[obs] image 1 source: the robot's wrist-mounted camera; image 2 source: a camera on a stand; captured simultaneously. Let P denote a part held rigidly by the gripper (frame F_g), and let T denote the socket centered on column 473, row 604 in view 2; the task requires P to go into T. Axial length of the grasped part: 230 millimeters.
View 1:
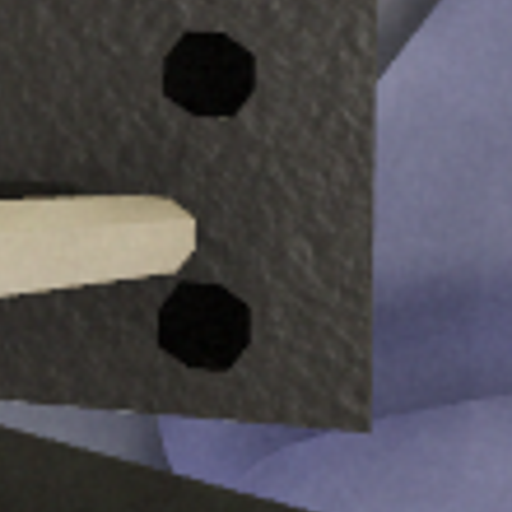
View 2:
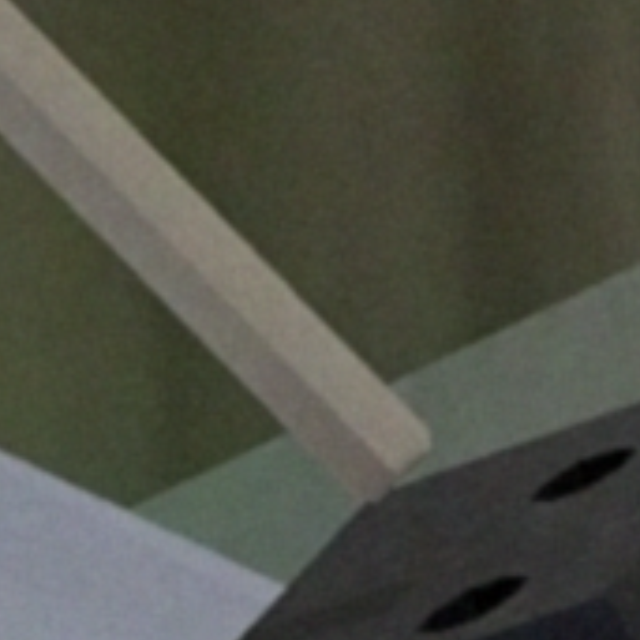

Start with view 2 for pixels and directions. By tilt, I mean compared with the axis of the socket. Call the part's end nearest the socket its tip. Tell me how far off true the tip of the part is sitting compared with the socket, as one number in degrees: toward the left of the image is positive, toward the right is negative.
-18°
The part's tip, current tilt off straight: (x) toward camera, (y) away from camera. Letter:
x
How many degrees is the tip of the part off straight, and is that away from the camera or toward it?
15°, toward the camera
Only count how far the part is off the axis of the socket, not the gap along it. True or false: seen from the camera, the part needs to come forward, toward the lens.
True
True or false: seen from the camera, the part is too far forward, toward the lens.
False
